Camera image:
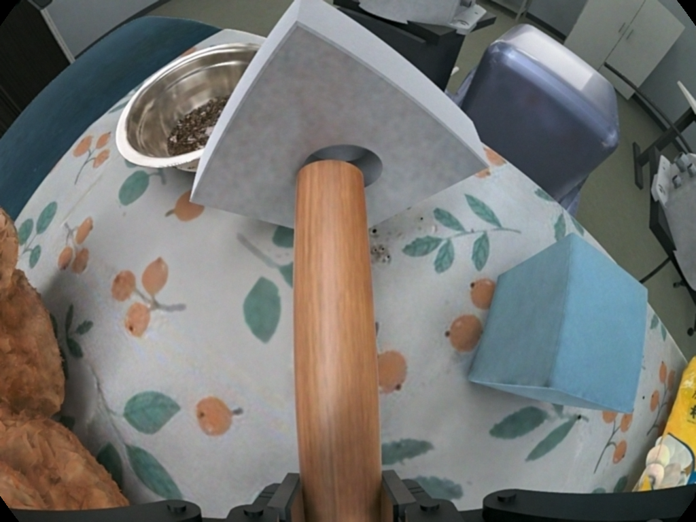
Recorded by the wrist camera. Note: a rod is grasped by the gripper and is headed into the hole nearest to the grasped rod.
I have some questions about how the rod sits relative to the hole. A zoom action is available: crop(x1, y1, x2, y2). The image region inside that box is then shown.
crop(110, 70, 490, 450)
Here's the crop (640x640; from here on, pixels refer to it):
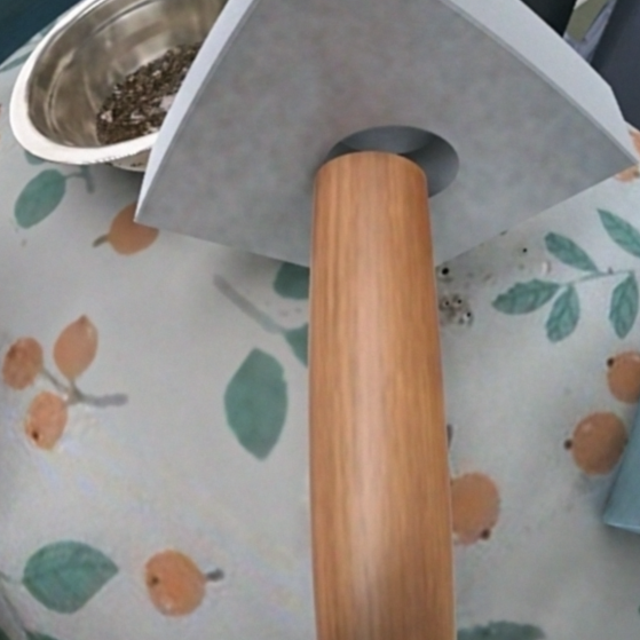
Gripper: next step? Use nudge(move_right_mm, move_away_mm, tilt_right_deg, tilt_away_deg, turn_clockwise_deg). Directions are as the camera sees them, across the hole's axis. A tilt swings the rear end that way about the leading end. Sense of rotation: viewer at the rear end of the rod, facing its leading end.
nudge(4.9, -3.0, 1, -4, 0)
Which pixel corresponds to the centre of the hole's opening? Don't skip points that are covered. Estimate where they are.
(391, 169)
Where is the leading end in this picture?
(370, 182)
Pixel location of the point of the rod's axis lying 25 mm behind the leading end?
(372, 285)
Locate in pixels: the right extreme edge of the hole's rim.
(459, 168)
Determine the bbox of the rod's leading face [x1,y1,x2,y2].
[314, 150, 426, 208]
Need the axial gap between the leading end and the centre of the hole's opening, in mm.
1 mm
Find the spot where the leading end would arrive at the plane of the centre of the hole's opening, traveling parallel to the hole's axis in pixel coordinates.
(370, 178)
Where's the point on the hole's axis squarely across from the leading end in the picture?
(391, 173)
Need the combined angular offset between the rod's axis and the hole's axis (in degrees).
4 deg
